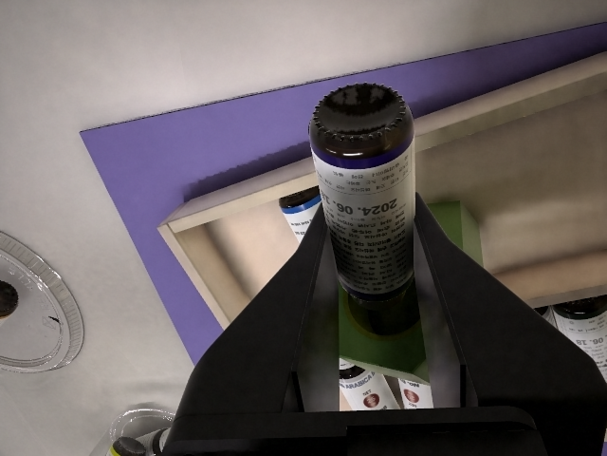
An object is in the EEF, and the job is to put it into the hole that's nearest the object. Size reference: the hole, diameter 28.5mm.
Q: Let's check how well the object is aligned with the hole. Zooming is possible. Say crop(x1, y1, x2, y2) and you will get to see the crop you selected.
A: crop(110, 30, 470, 390)
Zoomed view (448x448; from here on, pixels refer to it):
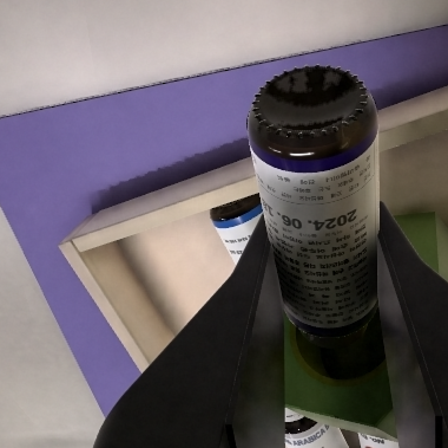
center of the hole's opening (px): (345, 326)
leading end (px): (332, 317)
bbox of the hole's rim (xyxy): [295, 275, 397, 379]
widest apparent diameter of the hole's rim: 108 px
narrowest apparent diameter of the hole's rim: 98 px
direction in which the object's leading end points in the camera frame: [0.16, 0.64, 0.75]
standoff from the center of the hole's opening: 6.5 mm
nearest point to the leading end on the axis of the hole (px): (336, 318)
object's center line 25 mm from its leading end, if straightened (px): (293, 285)
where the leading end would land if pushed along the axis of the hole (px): (341, 325)

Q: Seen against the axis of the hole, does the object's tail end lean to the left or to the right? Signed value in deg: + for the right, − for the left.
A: 17.7

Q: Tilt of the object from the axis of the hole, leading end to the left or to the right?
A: left

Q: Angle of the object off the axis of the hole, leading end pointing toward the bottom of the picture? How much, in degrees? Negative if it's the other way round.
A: 14.6

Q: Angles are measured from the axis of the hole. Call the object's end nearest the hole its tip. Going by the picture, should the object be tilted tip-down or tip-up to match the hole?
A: tip-up
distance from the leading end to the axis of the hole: 1.0 mm
